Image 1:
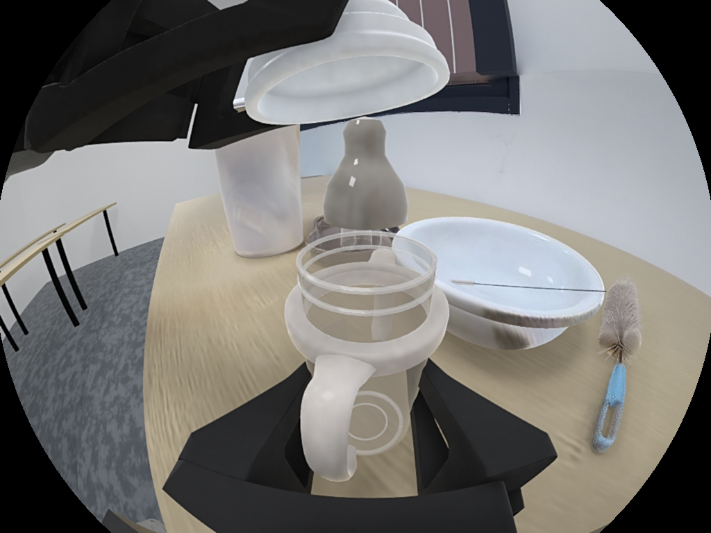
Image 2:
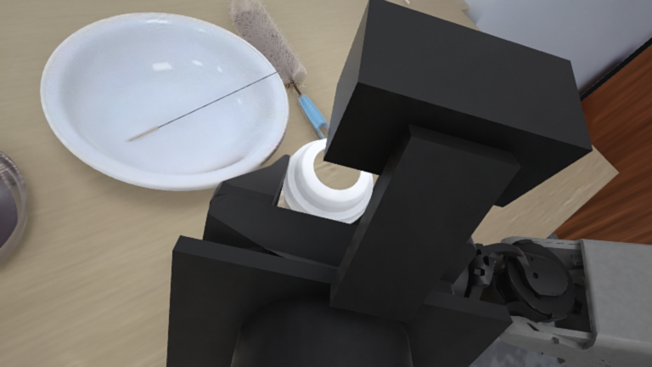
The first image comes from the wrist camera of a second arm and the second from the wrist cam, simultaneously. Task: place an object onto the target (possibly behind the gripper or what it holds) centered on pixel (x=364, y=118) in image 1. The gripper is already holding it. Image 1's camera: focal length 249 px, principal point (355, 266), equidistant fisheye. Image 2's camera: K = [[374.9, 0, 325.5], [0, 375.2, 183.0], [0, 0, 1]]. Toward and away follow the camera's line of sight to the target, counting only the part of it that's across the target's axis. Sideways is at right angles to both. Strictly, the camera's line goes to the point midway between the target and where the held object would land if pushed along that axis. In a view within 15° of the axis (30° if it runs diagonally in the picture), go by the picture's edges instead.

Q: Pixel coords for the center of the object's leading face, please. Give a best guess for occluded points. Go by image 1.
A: (349, 96)
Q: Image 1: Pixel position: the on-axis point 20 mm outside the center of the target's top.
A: (363, 55)
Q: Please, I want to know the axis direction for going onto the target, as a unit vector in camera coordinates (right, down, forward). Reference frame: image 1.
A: [0.02, 0.89, 0.45]
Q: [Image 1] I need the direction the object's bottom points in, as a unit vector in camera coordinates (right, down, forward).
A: [0.18, 0.92, 0.36]
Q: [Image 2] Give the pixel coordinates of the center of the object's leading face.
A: (327, 185)
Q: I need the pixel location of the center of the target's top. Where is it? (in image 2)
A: (315, 182)
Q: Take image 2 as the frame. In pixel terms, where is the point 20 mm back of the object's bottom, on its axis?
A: (335, 170)
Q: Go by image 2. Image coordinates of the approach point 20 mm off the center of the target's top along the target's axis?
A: (326, 162)
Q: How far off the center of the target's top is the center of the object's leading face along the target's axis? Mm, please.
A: 5.4 mm
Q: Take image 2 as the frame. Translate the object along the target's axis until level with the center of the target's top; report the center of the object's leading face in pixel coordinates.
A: (324, 189)
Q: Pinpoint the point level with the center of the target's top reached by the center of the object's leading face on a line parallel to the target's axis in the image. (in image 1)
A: (349, 116)
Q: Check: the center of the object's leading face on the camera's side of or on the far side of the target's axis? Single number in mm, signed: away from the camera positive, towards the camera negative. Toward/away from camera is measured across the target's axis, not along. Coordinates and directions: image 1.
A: -5.7
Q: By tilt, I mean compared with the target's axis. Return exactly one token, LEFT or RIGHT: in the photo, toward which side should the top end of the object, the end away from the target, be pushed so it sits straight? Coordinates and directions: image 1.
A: RIGHT
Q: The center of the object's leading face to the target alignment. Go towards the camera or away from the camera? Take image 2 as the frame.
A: Away
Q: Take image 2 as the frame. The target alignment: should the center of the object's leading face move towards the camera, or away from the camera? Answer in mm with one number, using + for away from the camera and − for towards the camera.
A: 1.5
